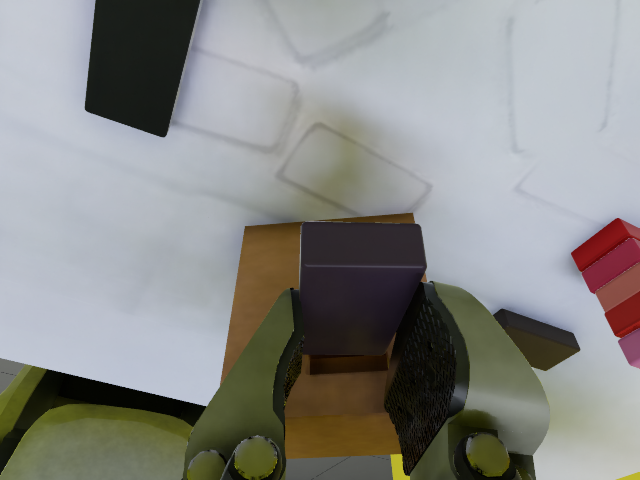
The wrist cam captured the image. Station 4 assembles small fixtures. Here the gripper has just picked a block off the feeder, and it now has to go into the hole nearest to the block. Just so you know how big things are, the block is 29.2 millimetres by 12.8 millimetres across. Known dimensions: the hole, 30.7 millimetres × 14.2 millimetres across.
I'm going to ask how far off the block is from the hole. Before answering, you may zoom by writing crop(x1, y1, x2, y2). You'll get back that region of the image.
crop(140, 110, 490, 460)
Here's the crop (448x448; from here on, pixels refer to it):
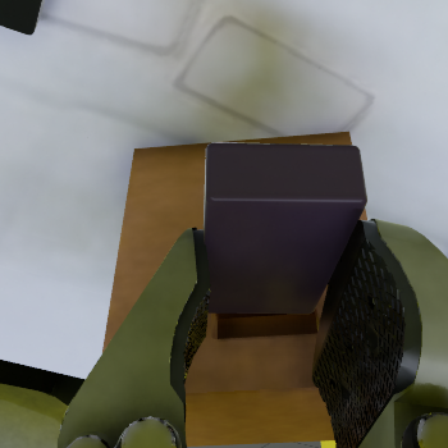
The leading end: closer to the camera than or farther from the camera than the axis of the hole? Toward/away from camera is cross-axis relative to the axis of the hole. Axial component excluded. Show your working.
Leading end at [257, 291], hole at [264, 314]
Gap along the axis ≈ 18.0 mm
Pushed straight in, it lands at [261, 326]
Its miss has a component of 11.8 px closer to the camera
Scale that way ≈ 3.11 px/mm
Offset = 11.8 / 3.11 = 3.8 mm
So: Closer
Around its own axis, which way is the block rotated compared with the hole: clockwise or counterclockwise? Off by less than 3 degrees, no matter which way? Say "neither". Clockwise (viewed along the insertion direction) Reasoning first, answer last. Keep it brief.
Across its leading end, its midline runs from [201, 290] to [311, 291]
Matched to the hole, that would run from [201, 290] to [311, 292]
So it's rolled about 0°
So: neither
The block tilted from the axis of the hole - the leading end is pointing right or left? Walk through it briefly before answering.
Leading end at [257, 291]
50 mm back along its center line: [279, 196]
If it were straight, that would be at [238, 157]
The difference has a component of 35.2 px right
At about 5.0 px/mm, that's 35.2 / 5.0 = 7.0 mm
Its rear end leans asin(7.0 / 50) = 8° that way, so its leading end points left
So: Left
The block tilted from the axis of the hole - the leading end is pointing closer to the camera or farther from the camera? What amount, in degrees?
12 degrees farther
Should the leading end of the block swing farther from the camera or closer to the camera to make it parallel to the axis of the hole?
Closer
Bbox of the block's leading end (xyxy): [201, 268, 314, 315]
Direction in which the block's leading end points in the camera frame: [-0.05, 0.54, 0.84]
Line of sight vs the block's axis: 22 degrees
